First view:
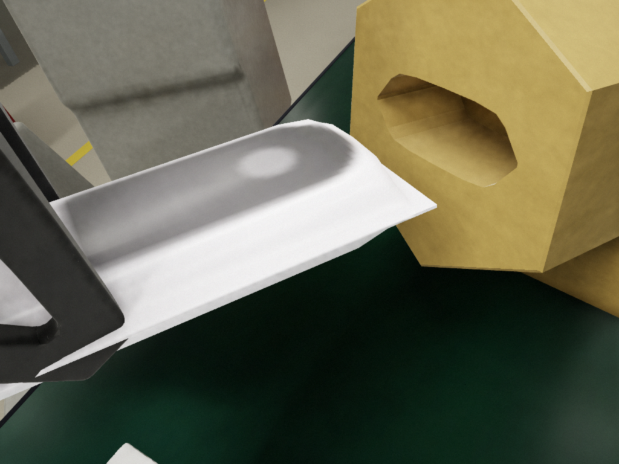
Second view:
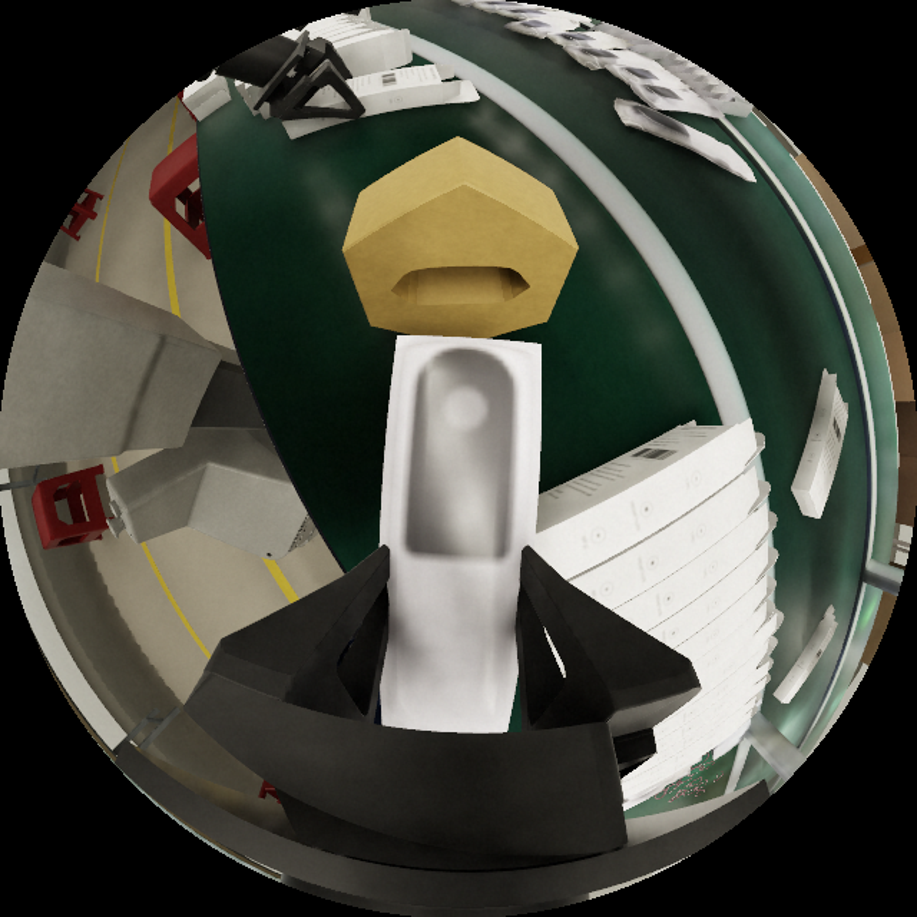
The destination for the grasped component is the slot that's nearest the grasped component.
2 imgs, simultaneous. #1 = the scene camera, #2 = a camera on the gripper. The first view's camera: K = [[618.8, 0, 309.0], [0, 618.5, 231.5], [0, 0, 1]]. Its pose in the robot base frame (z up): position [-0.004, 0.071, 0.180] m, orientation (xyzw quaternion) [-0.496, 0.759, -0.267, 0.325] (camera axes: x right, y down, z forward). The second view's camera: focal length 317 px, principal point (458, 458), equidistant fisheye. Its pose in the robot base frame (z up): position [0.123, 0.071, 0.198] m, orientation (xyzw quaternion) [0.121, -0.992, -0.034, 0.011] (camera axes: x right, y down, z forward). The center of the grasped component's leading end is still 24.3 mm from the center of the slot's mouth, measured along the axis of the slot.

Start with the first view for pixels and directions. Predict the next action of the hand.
Swing the grasped component's rear end 4° toward the top of the picture and 9° toward the viewer, pivoting on its leading end. Shift the grasped component 3.4 mm toward the top of the picture. Then push it straight in.
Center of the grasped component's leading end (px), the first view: (374, 160)
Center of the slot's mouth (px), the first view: (439, 128)
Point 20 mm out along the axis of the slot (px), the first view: (383, 143)
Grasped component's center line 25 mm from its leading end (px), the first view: (290, 192)
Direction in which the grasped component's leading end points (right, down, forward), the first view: [0.88, -0.36, 0.30]
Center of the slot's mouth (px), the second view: (461, 286)
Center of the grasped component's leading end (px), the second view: (469, 338)
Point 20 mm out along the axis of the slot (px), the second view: (463, 324)
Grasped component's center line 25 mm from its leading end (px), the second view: (465, 402)
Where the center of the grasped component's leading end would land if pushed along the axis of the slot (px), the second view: (465, 290)
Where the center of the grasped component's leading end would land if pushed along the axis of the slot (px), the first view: (443, 139)
